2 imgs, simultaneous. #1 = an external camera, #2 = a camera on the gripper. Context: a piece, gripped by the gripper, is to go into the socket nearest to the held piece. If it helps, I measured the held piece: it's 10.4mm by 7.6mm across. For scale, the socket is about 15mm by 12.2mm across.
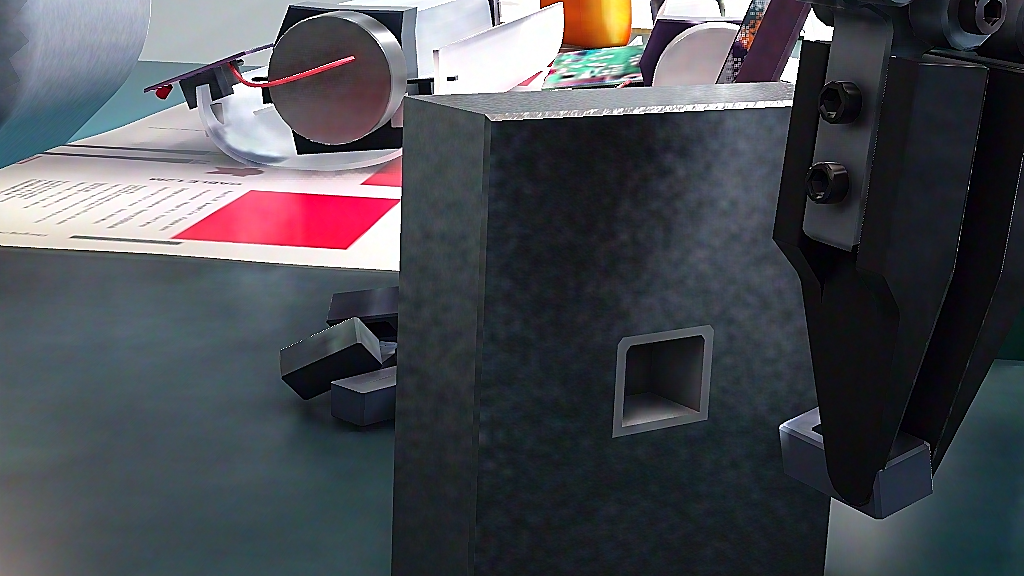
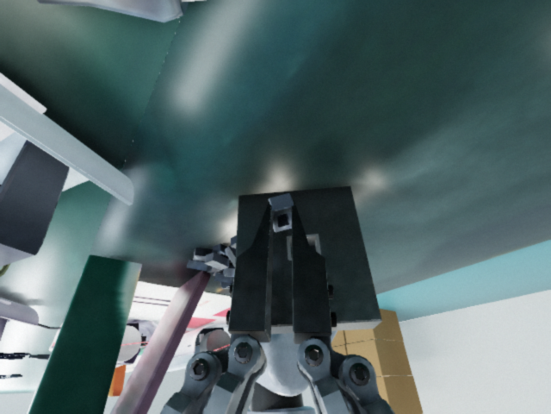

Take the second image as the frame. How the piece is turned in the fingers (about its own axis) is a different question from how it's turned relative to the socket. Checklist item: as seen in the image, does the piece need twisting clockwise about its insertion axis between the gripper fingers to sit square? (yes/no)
Yes

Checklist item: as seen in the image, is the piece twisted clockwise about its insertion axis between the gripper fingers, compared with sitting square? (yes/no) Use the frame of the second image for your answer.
No

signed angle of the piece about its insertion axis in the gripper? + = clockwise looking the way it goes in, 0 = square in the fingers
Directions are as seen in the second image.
-17°

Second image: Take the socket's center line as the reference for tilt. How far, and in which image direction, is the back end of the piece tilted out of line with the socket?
3° to the right

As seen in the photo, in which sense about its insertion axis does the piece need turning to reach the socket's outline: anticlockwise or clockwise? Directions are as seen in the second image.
clockwise

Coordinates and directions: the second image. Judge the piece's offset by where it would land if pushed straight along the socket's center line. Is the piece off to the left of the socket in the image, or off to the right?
It's off to the left.

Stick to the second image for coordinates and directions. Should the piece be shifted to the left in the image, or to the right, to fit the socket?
It should be shifted to the right.

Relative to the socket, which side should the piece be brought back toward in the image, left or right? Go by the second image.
Right

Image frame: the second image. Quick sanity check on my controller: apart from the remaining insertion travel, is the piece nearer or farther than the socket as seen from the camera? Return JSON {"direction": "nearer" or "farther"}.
{"direction": "farther"}

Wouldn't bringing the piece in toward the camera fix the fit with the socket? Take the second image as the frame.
Yes
